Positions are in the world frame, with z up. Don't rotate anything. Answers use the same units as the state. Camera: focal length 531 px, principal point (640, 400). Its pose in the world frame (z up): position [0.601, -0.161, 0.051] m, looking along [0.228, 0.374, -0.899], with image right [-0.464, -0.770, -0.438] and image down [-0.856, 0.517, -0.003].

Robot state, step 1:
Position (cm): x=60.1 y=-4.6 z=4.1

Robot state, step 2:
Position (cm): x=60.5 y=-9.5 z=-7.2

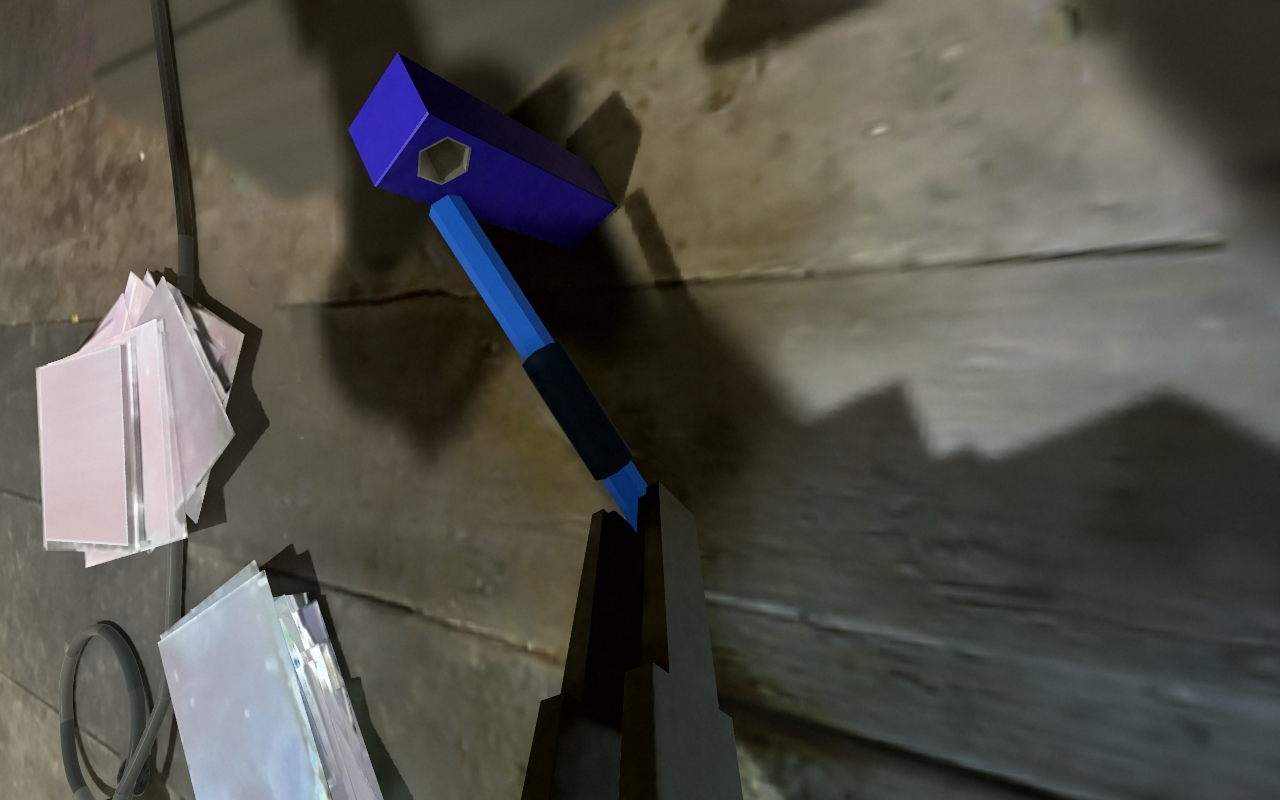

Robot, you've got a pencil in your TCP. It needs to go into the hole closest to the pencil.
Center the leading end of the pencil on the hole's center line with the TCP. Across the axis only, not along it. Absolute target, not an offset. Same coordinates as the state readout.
x=60.5 y=-9.8 z=-7.6
